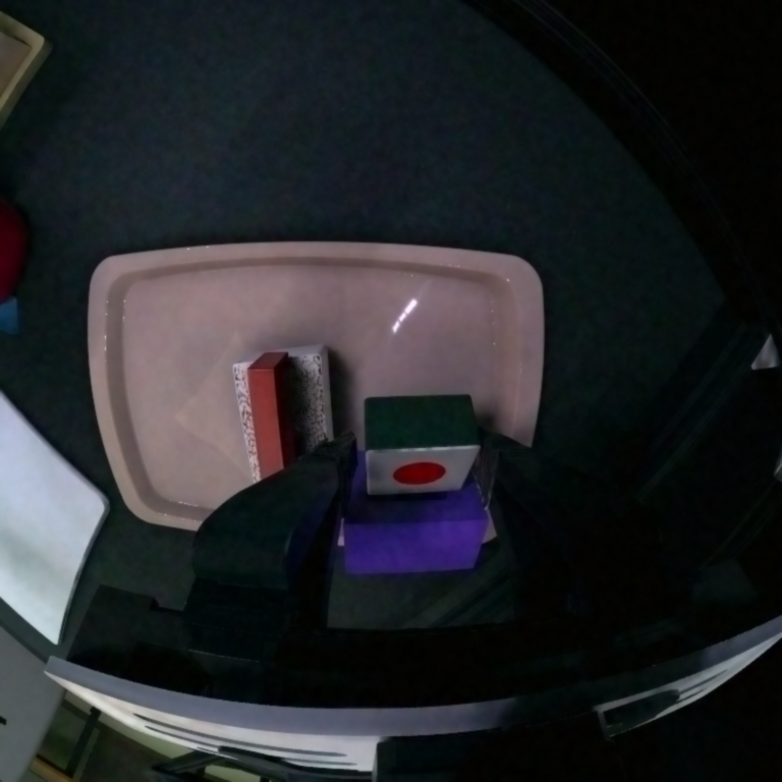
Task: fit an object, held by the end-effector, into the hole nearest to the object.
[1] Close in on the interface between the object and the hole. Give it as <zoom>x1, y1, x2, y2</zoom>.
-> <zoom>320, 360, 500, 540</zoom>
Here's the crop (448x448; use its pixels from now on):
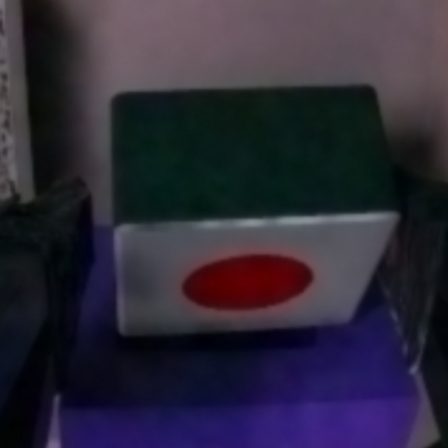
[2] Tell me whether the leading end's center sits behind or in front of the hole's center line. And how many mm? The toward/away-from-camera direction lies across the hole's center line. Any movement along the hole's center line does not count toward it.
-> behind, 0.3 mm
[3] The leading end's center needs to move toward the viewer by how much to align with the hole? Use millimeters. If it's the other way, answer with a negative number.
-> 0.3
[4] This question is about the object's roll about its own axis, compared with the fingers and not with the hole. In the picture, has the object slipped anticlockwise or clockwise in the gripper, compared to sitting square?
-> anticlockwise
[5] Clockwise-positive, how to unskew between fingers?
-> +2.8°
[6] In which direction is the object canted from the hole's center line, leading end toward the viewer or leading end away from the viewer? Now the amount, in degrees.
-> away, 22.5°
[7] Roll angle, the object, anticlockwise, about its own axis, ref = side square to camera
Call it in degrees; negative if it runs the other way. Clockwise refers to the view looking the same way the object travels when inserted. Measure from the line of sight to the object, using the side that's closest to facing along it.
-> 11.9
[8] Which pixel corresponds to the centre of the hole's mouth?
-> (230, 303)
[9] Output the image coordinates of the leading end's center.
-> (231, 275)
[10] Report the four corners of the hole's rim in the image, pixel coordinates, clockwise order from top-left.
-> (113, 261), (331, 258), (356, 345), (116, 352)
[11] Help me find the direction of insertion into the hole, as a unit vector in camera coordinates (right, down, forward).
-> [-0.05, 0.87, 0.50]
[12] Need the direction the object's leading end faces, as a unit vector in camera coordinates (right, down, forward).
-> [-0.01, 0.61, 0.79]
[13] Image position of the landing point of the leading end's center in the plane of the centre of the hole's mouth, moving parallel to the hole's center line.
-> (228, 301)
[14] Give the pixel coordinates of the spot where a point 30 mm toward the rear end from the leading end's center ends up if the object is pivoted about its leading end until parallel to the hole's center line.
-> (248, 118)
